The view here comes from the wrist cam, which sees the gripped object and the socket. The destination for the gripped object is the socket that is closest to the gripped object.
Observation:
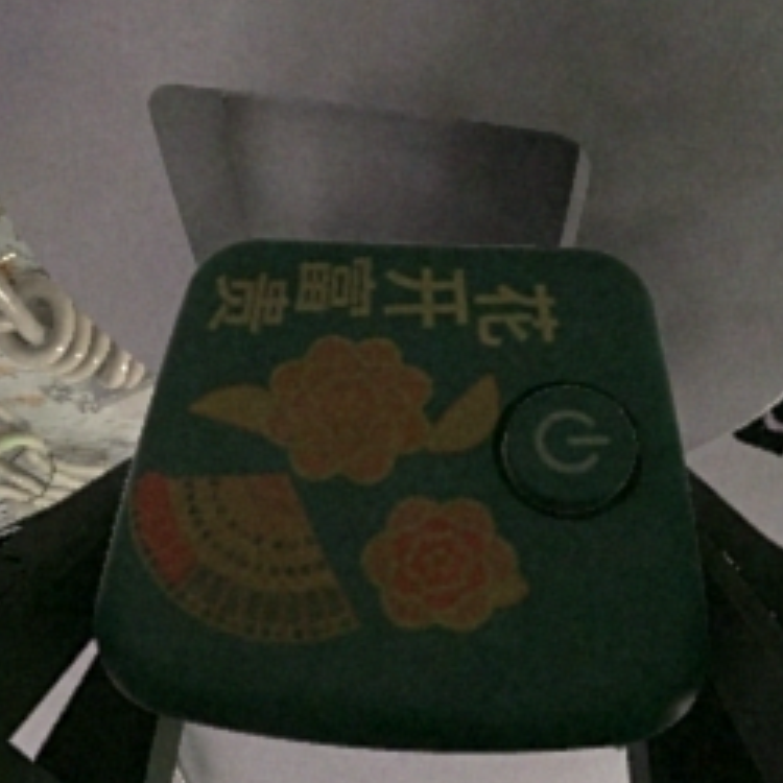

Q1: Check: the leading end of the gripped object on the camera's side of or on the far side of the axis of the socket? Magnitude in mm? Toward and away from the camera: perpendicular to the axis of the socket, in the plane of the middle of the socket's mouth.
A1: 8.9 mm to the far side
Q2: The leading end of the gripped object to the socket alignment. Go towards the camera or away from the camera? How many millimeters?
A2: 8.9 mm towards
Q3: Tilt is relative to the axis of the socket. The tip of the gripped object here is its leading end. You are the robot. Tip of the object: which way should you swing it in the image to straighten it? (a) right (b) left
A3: a
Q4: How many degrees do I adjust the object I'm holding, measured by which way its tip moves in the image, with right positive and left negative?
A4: 10°
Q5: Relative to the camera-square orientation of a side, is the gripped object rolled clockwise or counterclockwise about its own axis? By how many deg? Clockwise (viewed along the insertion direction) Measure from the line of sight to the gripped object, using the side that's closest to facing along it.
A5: 2° counterclockwise
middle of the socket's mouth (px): (360, 270)
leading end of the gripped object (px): (422, 353)
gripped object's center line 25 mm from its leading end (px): (413, 505)
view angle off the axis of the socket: 51°
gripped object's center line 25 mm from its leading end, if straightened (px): (381, 499)
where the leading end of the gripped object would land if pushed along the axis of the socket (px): (428, 328)
